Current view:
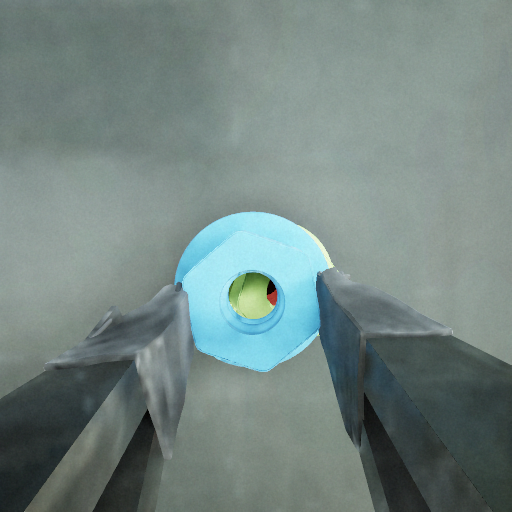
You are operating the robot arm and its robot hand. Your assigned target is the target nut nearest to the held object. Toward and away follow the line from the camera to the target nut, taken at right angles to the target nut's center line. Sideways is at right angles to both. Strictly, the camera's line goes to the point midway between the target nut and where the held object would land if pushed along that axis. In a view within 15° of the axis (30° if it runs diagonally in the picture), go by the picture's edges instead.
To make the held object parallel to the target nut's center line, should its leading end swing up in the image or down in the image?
down
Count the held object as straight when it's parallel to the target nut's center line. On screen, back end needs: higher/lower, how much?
Higher, 8.9°
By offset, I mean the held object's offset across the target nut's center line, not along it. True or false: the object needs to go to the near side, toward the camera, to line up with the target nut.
False
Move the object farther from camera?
Yes
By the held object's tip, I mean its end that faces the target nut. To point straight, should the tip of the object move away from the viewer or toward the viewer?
toward
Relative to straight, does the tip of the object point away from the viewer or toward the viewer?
away
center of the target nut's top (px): (292, 292)
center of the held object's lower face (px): (253, 290)
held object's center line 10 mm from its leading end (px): (252, 299)
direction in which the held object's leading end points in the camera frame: [0.01, -0.11, 0.99]
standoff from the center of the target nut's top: 6.6 mm
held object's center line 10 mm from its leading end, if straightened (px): (267, 297)
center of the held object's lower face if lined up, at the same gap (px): (302, 297)
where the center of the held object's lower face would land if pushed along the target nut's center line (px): (245, 285)
